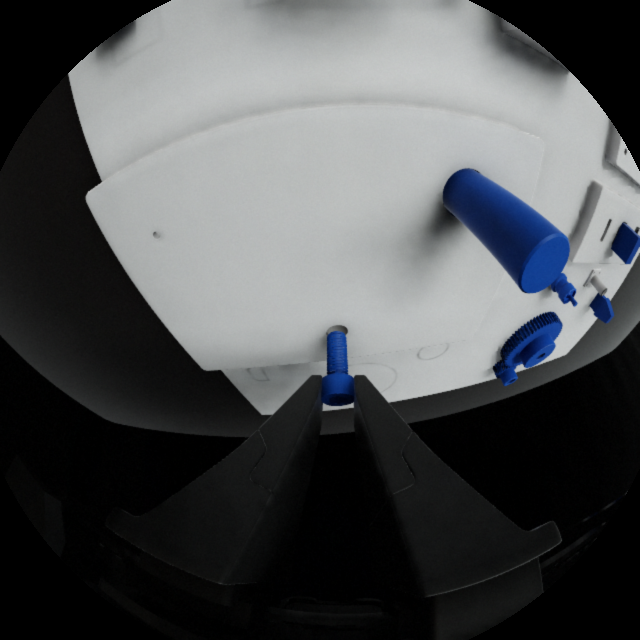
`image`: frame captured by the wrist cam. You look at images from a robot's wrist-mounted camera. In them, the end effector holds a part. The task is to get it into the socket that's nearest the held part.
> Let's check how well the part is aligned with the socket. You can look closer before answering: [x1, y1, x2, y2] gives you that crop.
[290, 300, 400, 410]
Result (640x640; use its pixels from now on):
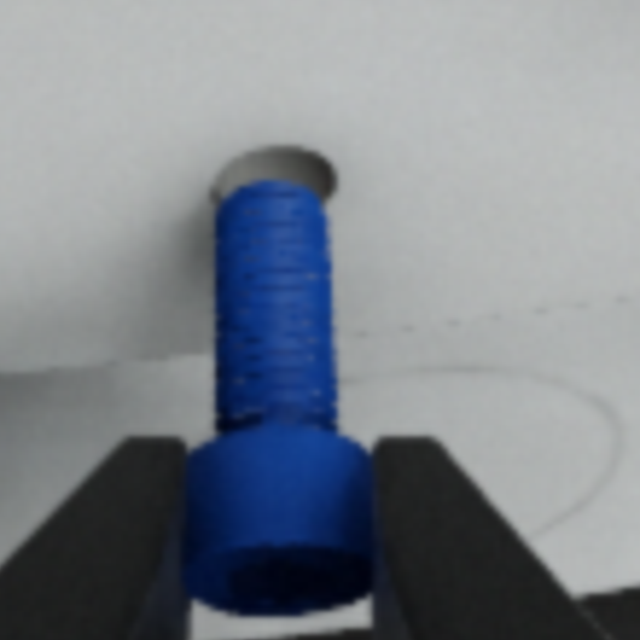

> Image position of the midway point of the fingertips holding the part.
(300, 471)

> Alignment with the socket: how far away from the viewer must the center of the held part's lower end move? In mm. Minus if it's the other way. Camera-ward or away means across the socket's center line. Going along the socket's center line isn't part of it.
0.0

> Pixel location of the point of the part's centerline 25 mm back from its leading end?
(279, 536)

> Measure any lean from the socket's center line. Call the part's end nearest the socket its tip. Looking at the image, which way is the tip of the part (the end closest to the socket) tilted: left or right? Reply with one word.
right

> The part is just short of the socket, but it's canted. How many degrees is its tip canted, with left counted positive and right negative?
-4.6°

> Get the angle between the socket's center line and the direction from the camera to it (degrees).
52.3 deg

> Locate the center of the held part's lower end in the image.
(271, 215)

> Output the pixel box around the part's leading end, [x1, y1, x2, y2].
[214, 180, 328, 248]

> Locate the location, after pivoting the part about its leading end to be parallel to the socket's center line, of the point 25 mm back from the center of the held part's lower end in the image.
(311, 533)

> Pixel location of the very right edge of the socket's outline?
(335, 179)

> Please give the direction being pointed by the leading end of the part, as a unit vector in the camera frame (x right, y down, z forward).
[0.02, -0.76, 0.65]

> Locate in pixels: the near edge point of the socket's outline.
(269, 149)

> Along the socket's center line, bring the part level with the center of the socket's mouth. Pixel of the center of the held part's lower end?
(267, 189)

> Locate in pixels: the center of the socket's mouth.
(274, 187)

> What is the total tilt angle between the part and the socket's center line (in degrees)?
4.6 deg
